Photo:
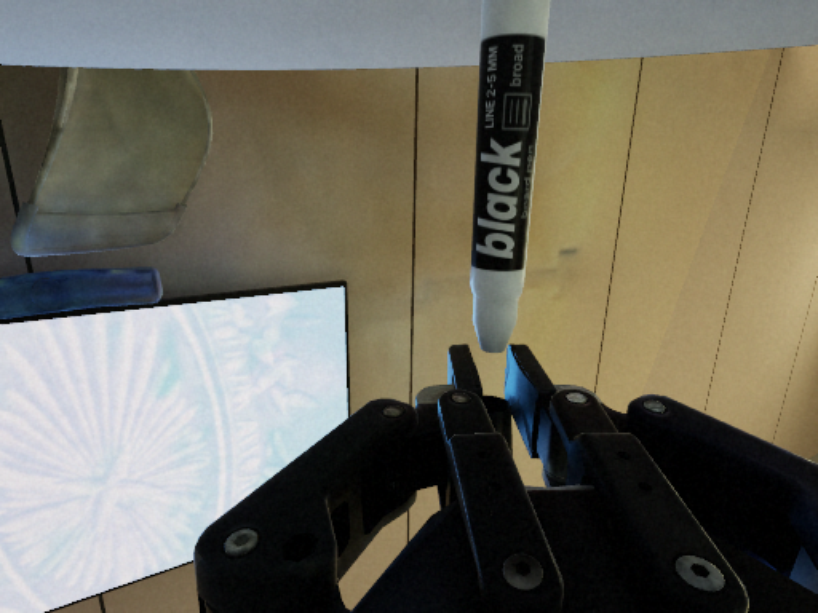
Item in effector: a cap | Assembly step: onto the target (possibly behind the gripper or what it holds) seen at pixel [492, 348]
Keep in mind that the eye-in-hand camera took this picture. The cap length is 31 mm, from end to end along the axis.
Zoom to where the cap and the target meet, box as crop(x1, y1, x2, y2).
crop(400, 310, 560, 470)
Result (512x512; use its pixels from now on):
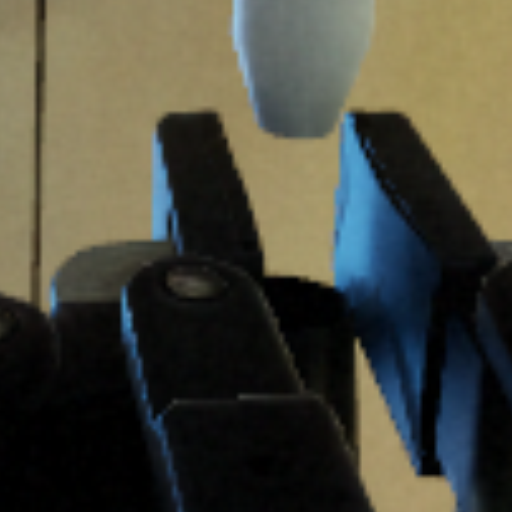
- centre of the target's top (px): (295, 125)
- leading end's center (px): (283, 300)
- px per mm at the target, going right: 9.6
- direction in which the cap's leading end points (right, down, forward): [0.02, -0.98, -0.19]
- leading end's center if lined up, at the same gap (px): (284, 289)
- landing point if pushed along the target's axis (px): (294, 134)
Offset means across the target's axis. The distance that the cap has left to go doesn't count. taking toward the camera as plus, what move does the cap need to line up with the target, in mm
-2.5 mm
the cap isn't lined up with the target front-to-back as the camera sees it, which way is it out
forward, toward the camera
